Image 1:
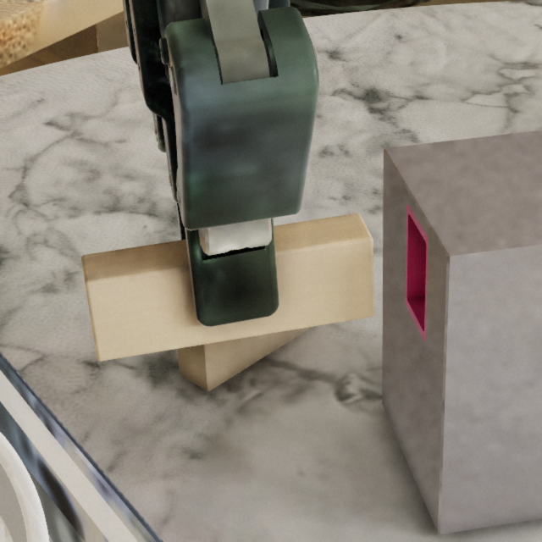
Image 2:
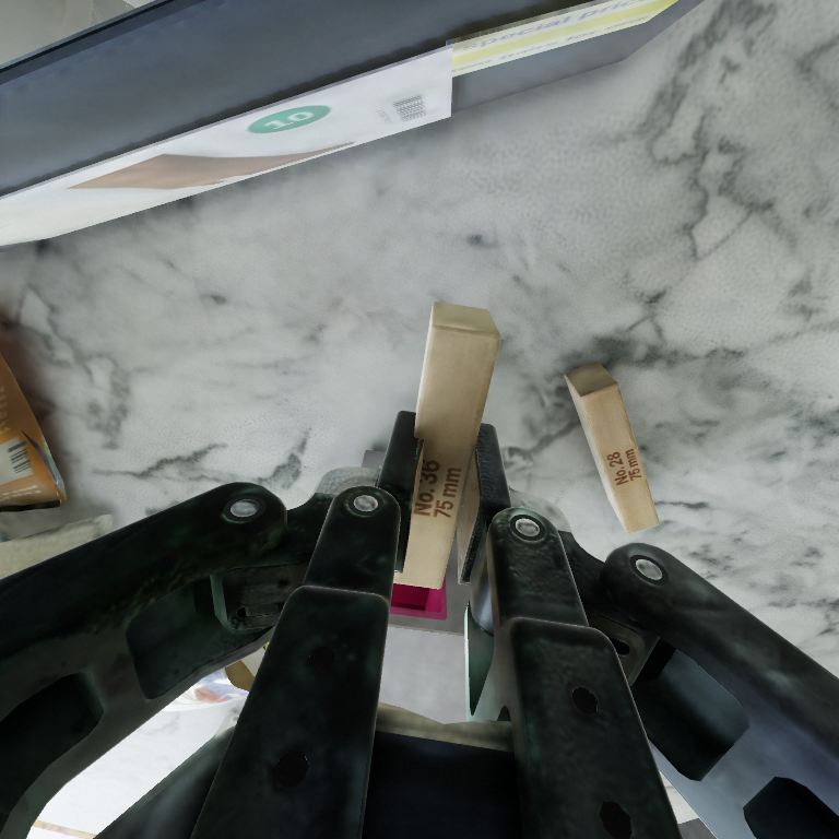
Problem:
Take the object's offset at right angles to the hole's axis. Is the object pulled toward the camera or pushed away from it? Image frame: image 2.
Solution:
pulled
